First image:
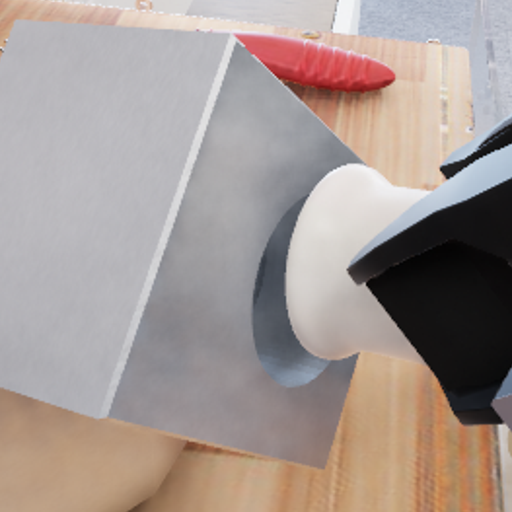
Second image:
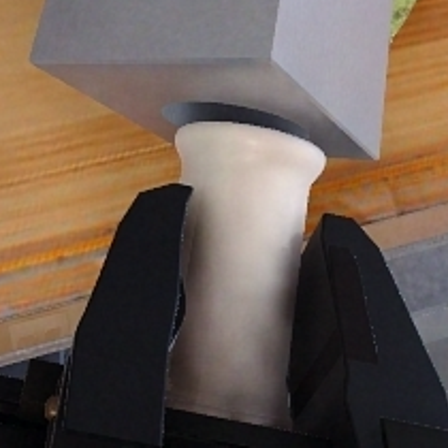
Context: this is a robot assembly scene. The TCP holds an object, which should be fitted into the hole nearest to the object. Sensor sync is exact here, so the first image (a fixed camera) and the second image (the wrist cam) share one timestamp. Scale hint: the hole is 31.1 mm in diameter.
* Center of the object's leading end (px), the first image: (337, 260)
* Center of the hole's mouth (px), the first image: (311, 290)
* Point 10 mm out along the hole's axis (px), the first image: (366, 301)
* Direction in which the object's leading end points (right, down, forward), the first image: [-0.87, -0.18, 0.45]
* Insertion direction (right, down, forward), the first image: [-0.87, -0.18, 0.46]
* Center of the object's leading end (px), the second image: (250, 142)
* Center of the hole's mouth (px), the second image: (233, 125)
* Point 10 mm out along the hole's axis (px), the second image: (226, 172)
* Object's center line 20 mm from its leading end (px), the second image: (234, 242)
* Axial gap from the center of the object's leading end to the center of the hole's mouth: 4 mm
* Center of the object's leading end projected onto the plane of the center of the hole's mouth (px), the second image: (252, 124)
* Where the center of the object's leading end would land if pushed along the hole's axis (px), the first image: (316, 256)
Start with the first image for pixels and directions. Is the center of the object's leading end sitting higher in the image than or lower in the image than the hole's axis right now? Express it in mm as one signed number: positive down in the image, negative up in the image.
-5
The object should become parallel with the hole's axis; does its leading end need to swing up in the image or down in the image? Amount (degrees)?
0°
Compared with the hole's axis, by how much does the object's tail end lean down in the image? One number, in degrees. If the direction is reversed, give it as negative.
0
